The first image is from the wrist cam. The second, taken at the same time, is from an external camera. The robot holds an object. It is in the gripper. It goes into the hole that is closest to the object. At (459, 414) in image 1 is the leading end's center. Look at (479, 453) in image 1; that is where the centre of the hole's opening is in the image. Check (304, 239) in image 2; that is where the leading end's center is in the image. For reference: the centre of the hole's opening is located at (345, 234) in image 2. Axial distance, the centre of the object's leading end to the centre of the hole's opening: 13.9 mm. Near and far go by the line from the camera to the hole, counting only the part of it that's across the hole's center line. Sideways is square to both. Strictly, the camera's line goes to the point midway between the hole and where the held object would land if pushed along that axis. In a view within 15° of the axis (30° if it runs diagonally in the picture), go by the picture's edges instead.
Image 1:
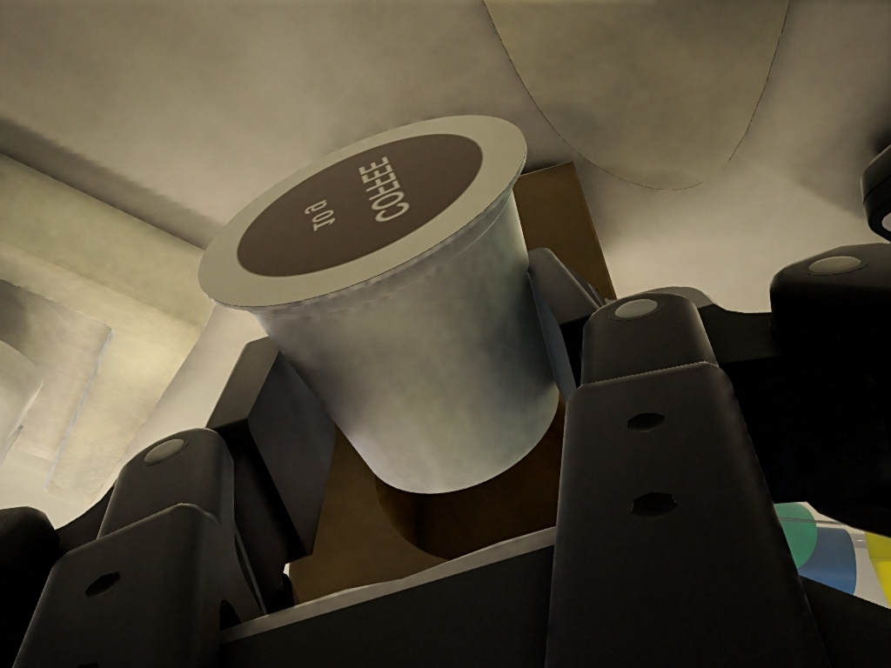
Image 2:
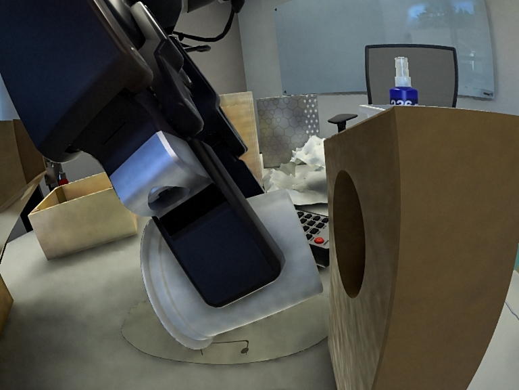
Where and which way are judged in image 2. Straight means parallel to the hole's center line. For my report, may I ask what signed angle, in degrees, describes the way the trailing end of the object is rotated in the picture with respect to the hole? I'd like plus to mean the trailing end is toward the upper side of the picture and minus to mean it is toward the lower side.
-16.1°

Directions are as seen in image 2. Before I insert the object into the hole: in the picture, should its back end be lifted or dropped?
Lifted
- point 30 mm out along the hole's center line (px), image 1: (434, 365)
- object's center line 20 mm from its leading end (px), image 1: (419, 328)
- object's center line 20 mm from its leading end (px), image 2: (248, 259)
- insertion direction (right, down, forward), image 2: [0.99, -0.08, -0.10]
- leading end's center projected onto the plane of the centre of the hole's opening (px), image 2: (345, 235)
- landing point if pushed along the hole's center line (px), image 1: (478, 451)

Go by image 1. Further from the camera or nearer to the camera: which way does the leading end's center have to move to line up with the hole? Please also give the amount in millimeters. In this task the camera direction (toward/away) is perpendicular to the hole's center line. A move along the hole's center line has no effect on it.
0 mm
